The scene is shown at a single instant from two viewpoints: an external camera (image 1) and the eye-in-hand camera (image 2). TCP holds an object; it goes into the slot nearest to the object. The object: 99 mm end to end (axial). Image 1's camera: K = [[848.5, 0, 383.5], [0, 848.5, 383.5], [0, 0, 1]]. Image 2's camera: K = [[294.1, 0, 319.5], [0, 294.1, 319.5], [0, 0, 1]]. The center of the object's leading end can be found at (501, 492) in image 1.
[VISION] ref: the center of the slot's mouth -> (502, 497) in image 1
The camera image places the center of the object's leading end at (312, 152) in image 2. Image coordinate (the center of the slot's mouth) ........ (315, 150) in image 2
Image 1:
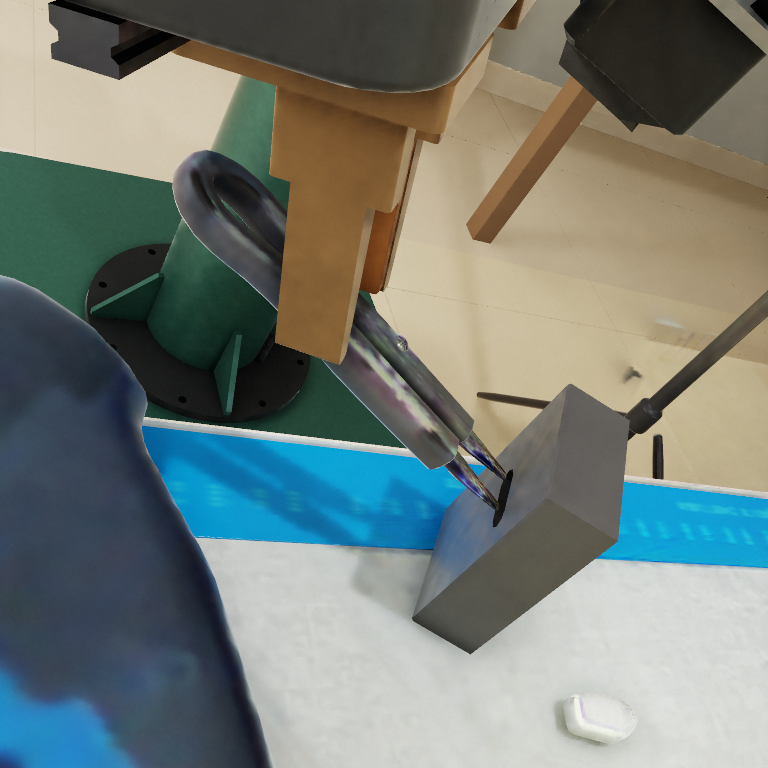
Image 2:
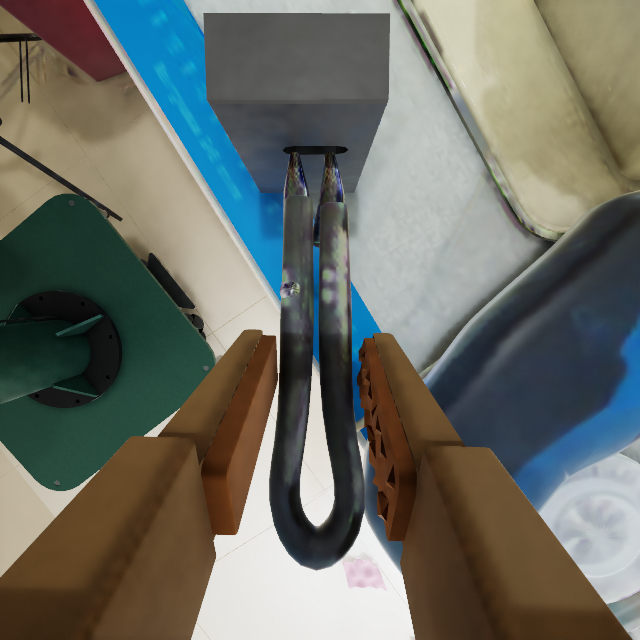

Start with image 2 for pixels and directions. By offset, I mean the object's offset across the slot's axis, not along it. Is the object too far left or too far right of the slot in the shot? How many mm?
Left, 0.8 mm
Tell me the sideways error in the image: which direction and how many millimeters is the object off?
Left, 0.8 mm
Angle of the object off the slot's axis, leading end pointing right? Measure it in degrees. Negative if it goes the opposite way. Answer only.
0
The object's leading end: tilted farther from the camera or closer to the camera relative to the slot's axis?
Farther
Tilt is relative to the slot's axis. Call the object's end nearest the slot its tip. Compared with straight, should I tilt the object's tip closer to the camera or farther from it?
Closer to the camera.
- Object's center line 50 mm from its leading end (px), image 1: (356, 337)
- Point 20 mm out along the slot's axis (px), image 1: (429, 452)
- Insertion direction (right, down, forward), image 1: [0.85, 0.52, 0.10]
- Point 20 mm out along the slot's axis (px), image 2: (315, 223)
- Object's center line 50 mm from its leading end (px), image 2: (312, 326)
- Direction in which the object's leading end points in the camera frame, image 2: [-0.01, -0.97, 0.23]
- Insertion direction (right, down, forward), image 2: [0.00, -1.00, -0.09]
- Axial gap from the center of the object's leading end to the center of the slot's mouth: 0.8 mm
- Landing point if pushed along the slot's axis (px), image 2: (312, 149)
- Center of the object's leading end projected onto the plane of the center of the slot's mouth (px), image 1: (504, 494)
